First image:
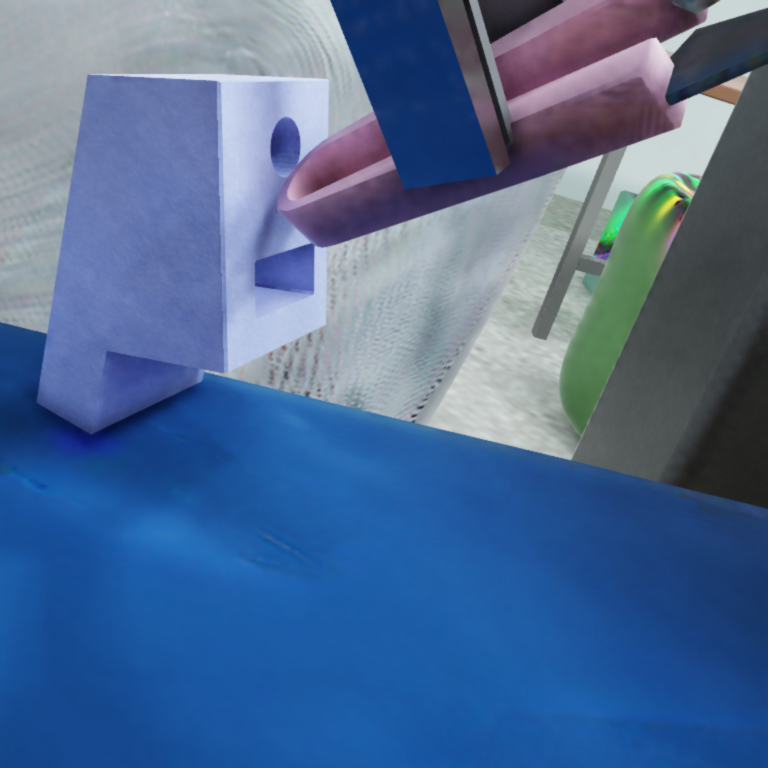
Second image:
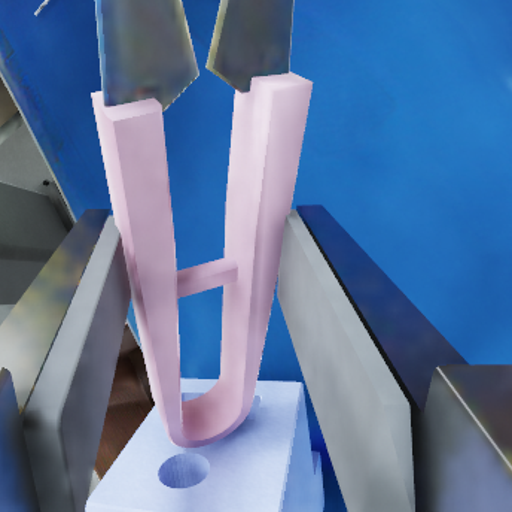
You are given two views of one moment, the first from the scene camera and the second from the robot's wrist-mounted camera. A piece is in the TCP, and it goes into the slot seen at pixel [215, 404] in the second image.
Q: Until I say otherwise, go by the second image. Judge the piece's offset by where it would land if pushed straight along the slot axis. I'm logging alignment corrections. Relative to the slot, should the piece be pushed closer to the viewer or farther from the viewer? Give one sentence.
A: It should be pushed farther from the viewer.
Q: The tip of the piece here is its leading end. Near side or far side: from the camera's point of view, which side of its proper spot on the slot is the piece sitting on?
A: Near side
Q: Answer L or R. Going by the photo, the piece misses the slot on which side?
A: L
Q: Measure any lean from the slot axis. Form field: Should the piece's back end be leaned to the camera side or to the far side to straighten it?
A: The back end should be leaned 28° to the far side.
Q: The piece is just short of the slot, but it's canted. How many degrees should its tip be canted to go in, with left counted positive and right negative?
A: -5°
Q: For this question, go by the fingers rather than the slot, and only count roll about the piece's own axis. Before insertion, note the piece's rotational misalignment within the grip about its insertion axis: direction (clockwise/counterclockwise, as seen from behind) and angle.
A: Counterclockwise, 22°
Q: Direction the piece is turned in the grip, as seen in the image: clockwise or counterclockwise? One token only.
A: counterclockwise
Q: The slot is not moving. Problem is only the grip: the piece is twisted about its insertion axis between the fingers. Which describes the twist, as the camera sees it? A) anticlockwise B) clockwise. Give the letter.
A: A
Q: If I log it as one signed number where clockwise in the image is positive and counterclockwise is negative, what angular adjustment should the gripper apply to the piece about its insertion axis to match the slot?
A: 38°
